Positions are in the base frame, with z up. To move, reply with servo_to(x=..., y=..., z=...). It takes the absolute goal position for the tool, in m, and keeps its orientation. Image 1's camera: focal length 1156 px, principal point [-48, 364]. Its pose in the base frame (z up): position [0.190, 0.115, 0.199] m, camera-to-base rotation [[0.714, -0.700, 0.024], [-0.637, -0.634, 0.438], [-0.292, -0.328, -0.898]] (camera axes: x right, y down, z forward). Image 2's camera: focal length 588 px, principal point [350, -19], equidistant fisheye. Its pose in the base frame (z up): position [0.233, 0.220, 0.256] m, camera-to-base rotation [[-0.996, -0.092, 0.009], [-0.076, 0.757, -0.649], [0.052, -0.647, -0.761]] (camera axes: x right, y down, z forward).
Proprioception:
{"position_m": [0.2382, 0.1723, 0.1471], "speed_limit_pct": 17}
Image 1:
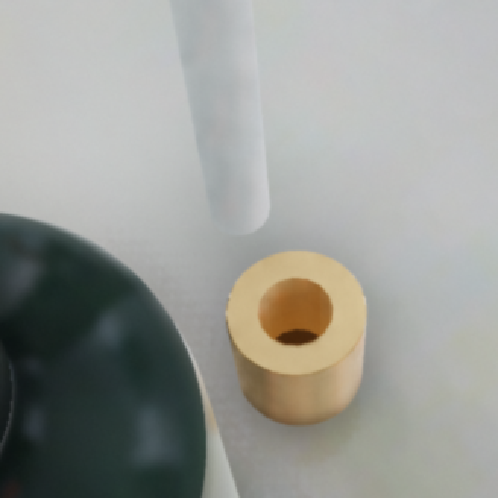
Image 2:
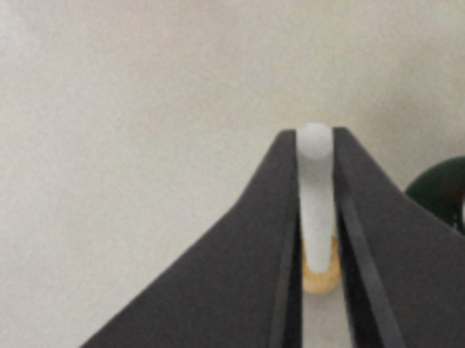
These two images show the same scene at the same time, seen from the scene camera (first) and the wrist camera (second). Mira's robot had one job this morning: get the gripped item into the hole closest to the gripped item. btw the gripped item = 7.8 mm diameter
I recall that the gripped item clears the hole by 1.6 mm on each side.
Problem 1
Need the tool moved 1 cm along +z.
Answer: servo_to(x=0.2382, y=0.1723, z=0.1571)

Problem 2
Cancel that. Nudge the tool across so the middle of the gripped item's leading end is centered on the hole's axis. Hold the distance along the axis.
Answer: servo_to(x=0.2390, y=0.1640, z=0.1471)
